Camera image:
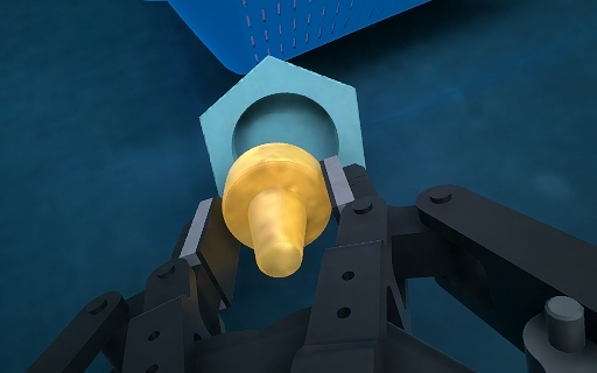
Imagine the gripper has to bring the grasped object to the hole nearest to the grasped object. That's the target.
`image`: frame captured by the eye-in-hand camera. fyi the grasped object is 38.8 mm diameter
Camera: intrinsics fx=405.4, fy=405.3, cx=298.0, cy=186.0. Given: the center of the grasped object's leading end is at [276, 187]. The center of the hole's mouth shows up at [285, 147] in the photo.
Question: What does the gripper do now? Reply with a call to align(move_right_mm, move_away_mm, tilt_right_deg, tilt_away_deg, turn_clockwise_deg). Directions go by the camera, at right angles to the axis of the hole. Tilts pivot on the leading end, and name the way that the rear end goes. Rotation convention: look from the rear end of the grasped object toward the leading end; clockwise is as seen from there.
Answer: align(4.3, -14.6, 0, -10, 0)
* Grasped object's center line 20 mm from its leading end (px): [277, 215]
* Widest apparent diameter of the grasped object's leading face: 100 px
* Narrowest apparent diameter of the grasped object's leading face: 87 px
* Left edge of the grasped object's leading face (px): [226, 190]
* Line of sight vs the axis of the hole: 13°
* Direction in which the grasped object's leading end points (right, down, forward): [-0.07, -0.48, 0.88]

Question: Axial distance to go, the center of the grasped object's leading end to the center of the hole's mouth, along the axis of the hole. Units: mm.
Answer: Unclear when looking along the axis: roughly 2 to 18 mm. A side view would settle it.
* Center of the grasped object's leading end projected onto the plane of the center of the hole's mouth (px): [276, 183]
